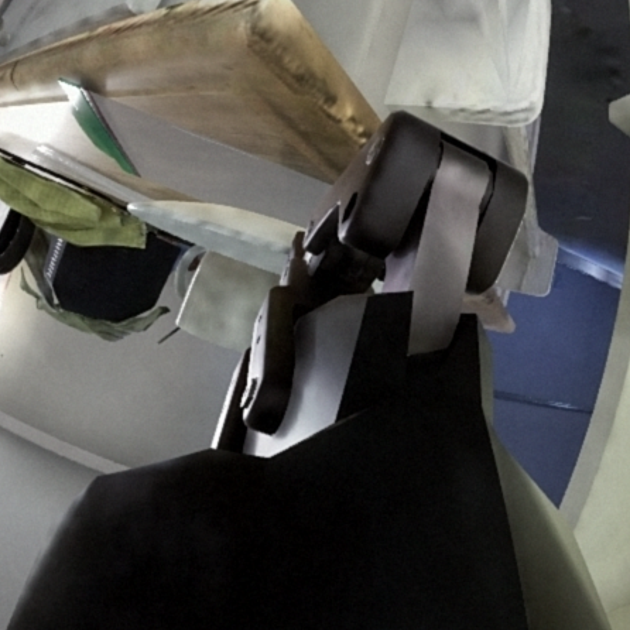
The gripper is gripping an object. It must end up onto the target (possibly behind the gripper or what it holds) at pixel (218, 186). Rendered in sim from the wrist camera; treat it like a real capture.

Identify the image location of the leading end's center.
(286, 236)
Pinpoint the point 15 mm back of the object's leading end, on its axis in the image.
(277, 261)
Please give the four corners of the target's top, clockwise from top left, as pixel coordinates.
(36, 71), (426, 223), (320, 246), (110, 165)
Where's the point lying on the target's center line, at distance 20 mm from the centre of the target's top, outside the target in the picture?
(206, 219)
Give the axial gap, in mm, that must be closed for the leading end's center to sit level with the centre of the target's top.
14.1 mm
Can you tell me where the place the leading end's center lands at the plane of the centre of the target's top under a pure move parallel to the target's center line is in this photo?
(294, 212)
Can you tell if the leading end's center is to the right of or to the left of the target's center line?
Right
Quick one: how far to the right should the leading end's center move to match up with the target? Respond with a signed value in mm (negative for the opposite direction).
-45.0
